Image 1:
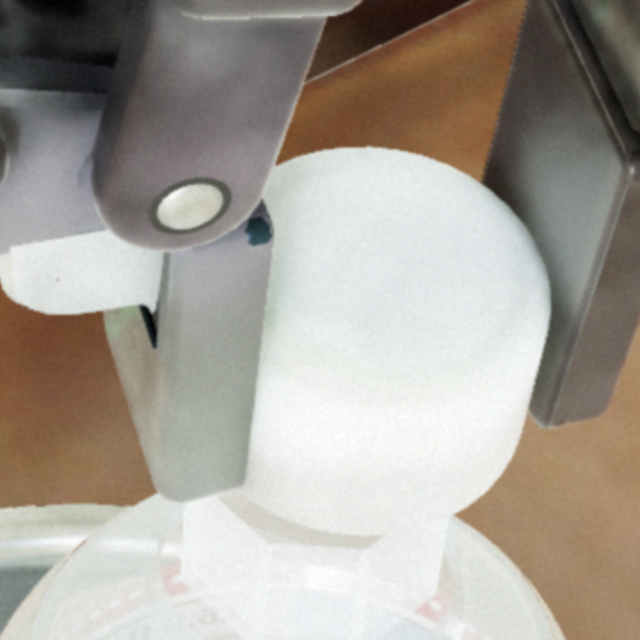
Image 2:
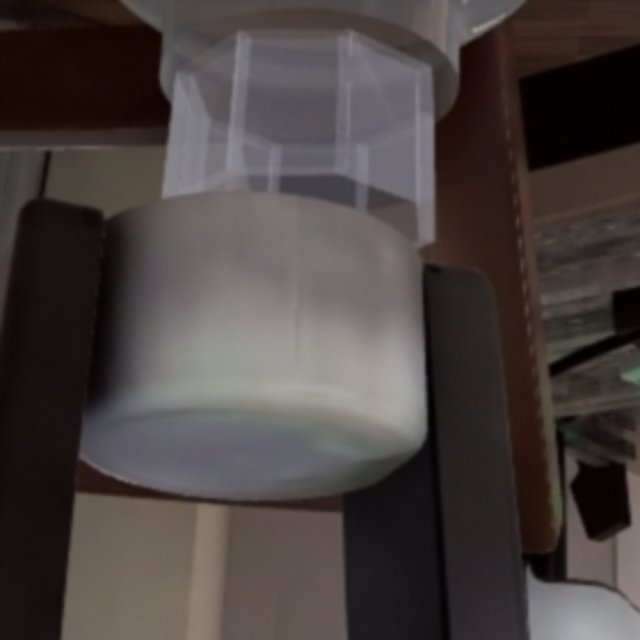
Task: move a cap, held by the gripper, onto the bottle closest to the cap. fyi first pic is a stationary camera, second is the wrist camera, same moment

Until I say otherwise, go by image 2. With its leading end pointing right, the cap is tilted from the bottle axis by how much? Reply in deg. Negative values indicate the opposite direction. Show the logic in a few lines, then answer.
Leading end at (249,274)
10 mm back along its center line: (246,381)
If it were straight, that would be at (241,385)
The difference has a component of 4.6 px right
At about 12.15 px/mm, that's 4.6 / 12.15 = 0.4 mm
Its rear end leans asin(0.4 / 10) = 2° that way, so its leading end points left
Answer: -2
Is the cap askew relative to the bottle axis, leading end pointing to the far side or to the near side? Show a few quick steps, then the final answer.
If it were straight, the cap would be seen about 70° from end-on
It's seen about 64° from end-on
Its rear end leans 70 - 64 = 6° to the near side, so its leading end points to the far side
Answer: far side
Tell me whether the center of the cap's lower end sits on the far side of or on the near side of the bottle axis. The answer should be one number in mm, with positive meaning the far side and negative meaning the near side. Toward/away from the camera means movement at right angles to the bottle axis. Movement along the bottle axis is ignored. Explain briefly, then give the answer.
Image 2: leading end at (249,274), bottle at (302,222)
Image 1: leading end at (355,390), bottle at (321,455)
Let g be the gap along the axis, d the offset away from image 2's camera, and s the offset to the right in image 2
s ≈ -4.2 mm
In image 2 it looks 4.8 mm out along the axis: 0.92 g + 0.38 d + 0.01 s = 4.8
In image 1 it looks 2.4 mm across the axis (right is positive): -0.63 d - 0.77 s = 2.4
Solving: g = 4.7 mm, d = 1.3 mm
Answer: 1.3
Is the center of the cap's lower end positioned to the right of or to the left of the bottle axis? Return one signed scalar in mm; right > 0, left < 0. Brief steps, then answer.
Leading end at (249,274), bottle at (302,222)
Gap along the axis ≈ 4.6 mm
Pushed straight on, it lands at (253,226)
Its miss has a component of 48.7 px left
Scale that way ≈ 11.46 px/mm
Offset = 48.7 / 11.46 = 4.2 mm
Answer: -4.2
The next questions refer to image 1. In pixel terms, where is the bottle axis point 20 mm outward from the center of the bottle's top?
(339,297)
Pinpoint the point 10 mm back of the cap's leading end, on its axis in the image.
(369,322)
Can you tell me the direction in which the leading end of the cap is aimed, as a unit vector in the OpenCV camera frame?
[-0.17, 0.63, 0.75]
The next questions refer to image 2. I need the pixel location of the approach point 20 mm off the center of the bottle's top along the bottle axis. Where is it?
(290,446)
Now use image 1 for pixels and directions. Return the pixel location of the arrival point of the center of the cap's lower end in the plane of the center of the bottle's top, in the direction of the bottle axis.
(351,425)
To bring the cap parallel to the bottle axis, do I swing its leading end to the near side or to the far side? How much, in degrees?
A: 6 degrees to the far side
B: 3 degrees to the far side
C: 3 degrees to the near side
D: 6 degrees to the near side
D
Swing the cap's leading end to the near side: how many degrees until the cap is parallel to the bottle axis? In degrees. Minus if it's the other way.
6
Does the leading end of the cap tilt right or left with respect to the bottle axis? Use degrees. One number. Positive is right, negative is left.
-2
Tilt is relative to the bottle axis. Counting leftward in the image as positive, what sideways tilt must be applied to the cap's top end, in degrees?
2°
